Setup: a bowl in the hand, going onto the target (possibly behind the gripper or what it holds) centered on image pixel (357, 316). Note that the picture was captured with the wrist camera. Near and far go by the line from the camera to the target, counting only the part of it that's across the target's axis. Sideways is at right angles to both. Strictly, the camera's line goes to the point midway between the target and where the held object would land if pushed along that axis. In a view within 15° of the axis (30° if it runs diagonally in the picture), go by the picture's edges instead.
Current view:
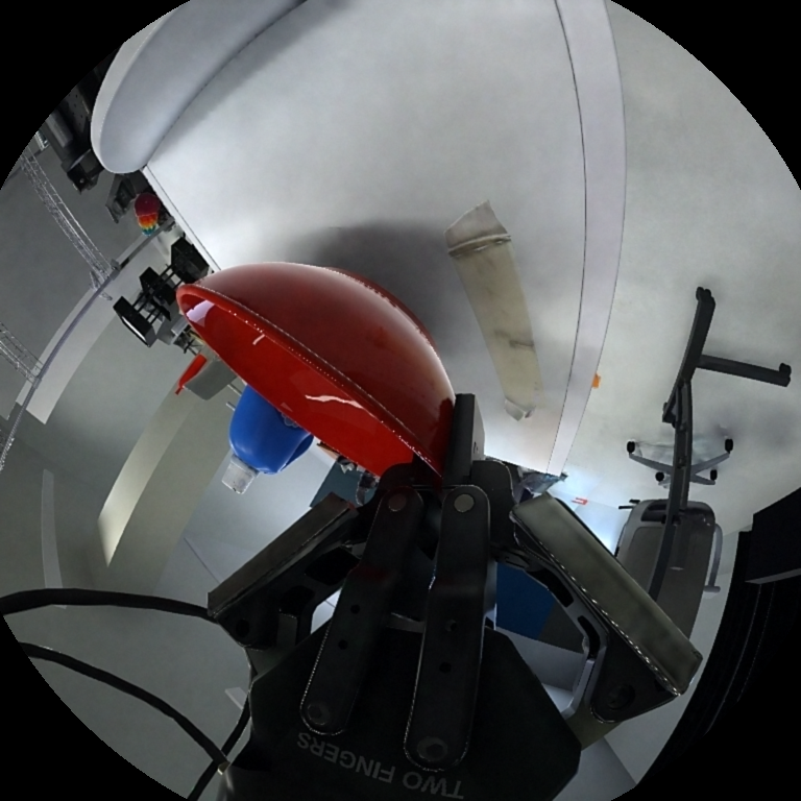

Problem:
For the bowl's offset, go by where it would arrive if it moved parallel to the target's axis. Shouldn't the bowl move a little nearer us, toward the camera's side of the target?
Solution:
No
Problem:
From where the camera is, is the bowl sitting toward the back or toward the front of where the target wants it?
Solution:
front
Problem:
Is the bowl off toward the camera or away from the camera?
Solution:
toward the camera
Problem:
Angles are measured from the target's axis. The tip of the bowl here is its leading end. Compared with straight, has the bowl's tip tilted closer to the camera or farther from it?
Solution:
Closer to the camera.
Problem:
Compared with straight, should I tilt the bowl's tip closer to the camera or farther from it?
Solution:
Farther from the camera.
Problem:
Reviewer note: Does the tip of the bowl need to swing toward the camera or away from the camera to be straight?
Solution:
The tip needs to swing 5° away from the camera.
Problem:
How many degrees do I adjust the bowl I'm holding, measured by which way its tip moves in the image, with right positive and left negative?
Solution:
-3°
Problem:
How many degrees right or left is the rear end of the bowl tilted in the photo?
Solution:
3° left.
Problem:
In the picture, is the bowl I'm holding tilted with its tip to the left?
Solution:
No
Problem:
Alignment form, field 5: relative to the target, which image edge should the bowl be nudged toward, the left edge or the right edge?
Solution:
Left edge
